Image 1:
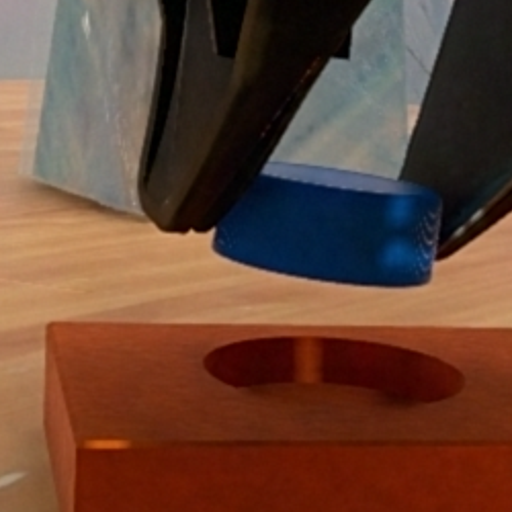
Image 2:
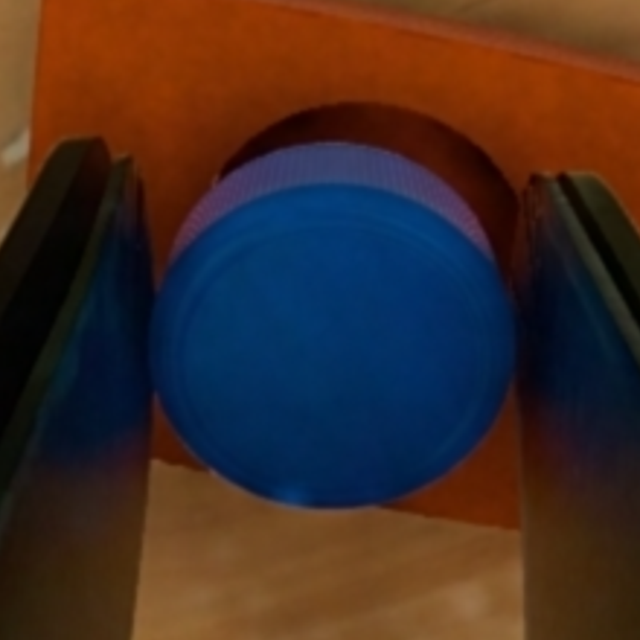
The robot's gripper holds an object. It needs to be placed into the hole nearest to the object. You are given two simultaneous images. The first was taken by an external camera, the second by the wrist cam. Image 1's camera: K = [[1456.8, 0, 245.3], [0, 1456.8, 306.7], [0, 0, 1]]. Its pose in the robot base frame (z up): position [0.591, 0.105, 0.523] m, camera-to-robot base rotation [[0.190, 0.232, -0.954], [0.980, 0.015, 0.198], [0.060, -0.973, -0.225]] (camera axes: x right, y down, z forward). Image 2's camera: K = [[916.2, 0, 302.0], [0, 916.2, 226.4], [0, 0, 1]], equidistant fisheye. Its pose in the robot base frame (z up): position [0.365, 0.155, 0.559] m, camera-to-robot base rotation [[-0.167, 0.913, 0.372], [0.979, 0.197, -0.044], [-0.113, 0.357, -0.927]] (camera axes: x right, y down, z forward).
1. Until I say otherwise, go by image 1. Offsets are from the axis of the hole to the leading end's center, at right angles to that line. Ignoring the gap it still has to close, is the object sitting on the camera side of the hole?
No
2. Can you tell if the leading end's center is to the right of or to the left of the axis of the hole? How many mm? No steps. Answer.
left, 3 mm
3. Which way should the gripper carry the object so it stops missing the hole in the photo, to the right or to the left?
It should carry it to the right.
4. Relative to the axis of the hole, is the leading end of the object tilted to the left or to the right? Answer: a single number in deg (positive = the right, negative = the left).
-4
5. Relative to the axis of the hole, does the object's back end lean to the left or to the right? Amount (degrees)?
right, 4 deg
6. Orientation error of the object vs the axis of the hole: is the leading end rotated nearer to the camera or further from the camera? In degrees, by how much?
nearer, 2 deg
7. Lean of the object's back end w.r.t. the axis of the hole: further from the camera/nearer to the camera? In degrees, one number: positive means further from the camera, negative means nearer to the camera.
2
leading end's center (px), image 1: (320, 263)
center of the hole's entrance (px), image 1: (334, 369)
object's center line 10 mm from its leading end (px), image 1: (332, 191)
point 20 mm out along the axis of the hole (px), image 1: (345, 226)
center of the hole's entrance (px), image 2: (360, 269)
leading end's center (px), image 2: (331, 305)
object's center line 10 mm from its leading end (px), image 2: (331, 358)
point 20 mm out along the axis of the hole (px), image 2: (348, 362)
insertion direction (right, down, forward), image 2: [0.11, -0.36, 0.93]
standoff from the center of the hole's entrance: 14 mm
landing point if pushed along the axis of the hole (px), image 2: (343, 245)
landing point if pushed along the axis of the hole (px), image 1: (313, 364)
